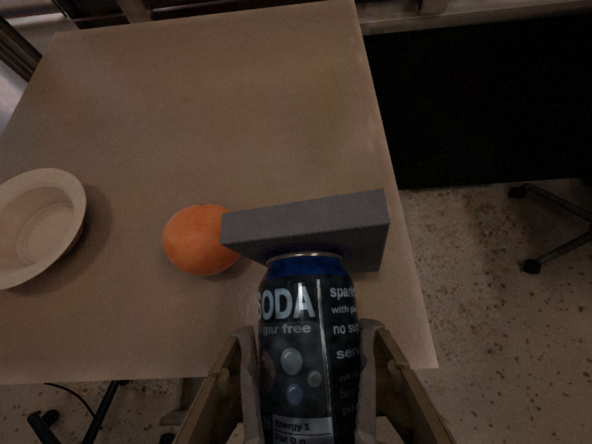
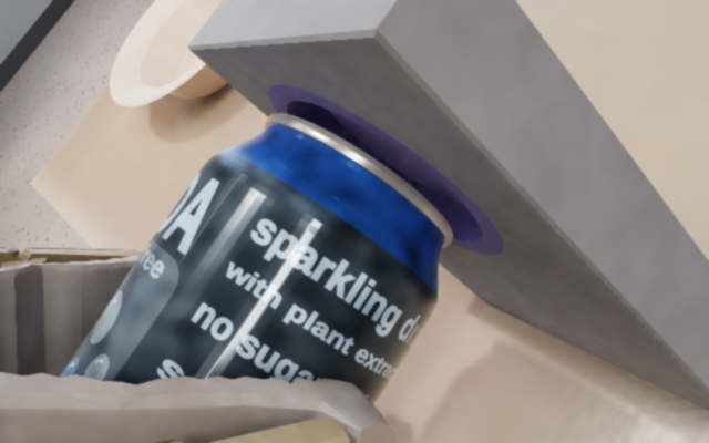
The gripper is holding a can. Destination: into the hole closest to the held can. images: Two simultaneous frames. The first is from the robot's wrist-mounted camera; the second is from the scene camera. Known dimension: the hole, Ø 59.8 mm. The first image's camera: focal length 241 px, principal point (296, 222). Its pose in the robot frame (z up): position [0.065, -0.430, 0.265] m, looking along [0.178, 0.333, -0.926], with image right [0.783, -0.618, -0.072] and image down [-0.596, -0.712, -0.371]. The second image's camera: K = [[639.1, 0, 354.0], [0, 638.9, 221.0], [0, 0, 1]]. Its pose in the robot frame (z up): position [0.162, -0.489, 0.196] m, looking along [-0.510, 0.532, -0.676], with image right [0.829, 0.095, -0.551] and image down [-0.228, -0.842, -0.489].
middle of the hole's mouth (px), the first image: (304, 256)
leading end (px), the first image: (304, 260)
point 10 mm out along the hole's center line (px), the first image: (304, 269)
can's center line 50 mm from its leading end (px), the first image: (308, 336)
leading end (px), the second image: (361, 178)
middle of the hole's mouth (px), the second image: (382, 175)
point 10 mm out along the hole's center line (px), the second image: (360, 207)
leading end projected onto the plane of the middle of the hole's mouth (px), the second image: (371, 164)
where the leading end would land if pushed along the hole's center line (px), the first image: (303, 254)
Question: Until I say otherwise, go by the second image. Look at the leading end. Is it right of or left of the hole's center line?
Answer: left
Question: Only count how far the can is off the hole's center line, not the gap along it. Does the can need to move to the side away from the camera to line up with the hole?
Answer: Yes
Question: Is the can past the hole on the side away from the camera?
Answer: No
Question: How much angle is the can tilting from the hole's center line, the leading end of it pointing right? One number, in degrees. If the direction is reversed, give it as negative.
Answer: -1
